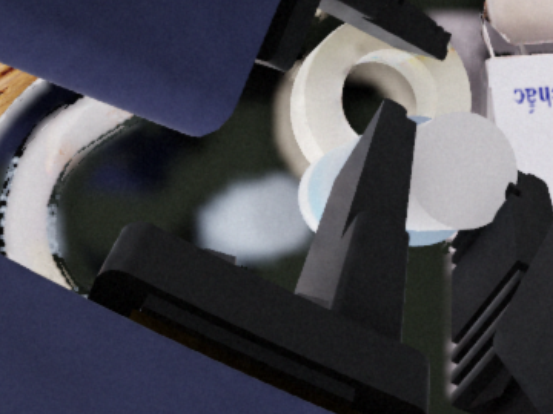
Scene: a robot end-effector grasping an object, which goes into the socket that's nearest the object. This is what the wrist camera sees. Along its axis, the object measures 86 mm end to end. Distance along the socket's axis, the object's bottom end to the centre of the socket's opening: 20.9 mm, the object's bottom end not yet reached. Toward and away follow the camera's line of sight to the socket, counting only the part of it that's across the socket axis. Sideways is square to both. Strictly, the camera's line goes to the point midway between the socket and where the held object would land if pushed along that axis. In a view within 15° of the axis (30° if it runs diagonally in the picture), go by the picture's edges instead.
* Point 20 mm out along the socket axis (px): (415, 84)
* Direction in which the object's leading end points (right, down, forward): [-0.27, 0.09, 0.96]
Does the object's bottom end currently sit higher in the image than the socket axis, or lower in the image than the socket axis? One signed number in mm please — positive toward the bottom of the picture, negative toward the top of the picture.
18
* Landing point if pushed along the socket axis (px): (320, 202)
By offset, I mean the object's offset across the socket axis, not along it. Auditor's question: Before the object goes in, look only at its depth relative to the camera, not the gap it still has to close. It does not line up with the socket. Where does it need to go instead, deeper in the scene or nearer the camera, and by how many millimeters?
Deeper in the scene, 29 mm
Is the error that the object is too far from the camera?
No
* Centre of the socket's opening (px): (390, 98)
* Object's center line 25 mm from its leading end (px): (365, 191)
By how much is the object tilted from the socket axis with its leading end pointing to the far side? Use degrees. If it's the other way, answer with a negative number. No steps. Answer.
4
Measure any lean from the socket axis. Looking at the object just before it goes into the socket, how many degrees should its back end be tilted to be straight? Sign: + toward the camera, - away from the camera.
-4°
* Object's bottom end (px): (341, 197)
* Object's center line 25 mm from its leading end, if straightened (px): (374, 189)
